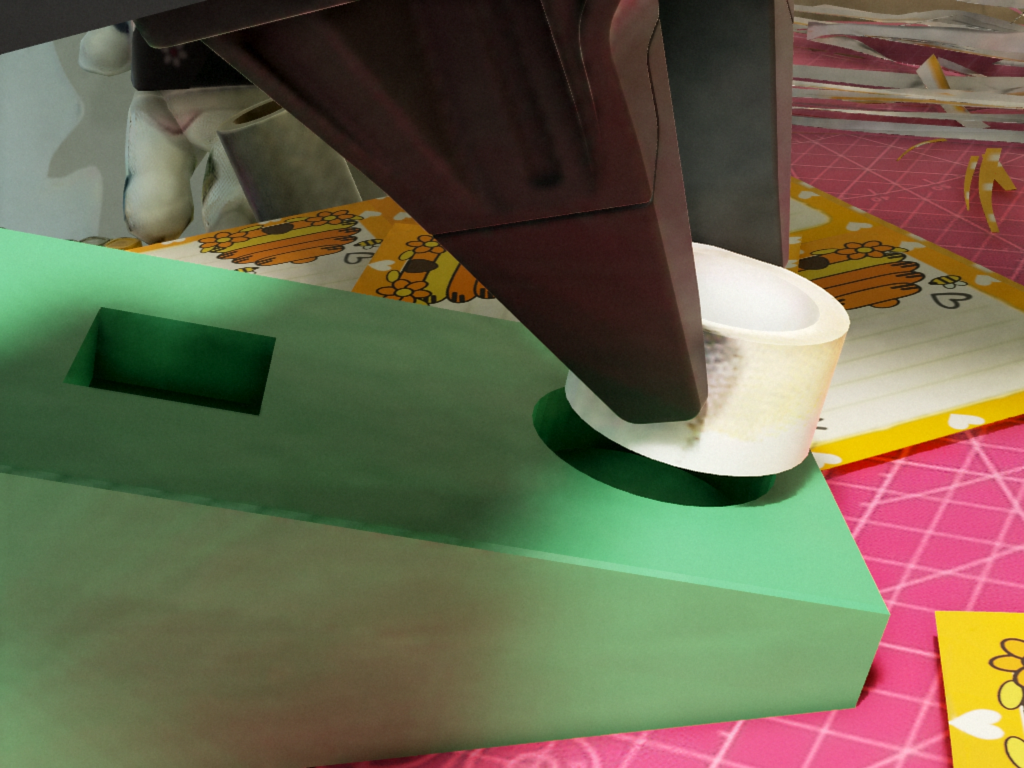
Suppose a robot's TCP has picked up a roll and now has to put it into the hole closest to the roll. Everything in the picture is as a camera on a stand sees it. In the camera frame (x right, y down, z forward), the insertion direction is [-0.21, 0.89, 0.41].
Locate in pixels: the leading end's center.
[687, 412]
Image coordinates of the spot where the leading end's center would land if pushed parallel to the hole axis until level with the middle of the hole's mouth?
[675, 450]
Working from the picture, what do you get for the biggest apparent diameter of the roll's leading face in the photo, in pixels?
252 px
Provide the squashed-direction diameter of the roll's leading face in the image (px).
100 px
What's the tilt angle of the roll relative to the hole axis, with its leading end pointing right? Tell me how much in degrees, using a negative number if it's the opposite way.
0.7
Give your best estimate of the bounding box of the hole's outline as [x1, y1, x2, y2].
[533, 383, 775, 507]
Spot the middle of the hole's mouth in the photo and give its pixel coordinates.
[654, 441]
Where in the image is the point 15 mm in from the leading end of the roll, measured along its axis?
[715, 314]
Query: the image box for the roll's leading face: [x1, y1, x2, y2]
[564, 357, 808, 475]
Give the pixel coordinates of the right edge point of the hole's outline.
[776, 476]
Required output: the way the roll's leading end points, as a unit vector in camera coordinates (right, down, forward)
[-0.20, 0.89, 0.41]
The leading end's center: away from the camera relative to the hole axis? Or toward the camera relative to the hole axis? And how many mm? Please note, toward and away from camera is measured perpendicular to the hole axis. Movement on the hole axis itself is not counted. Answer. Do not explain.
toward, 1.0 mm
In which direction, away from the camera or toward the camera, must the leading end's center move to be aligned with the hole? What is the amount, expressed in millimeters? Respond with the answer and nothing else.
away, 1.0 mm
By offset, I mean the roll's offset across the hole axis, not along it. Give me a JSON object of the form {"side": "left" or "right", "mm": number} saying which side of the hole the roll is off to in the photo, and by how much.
{"side": "right", "mm": 3.3}
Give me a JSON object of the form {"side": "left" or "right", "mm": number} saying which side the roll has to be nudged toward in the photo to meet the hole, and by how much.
{"side": "left", "mm": 3.3}
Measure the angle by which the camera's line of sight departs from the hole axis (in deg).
65.0 degrees
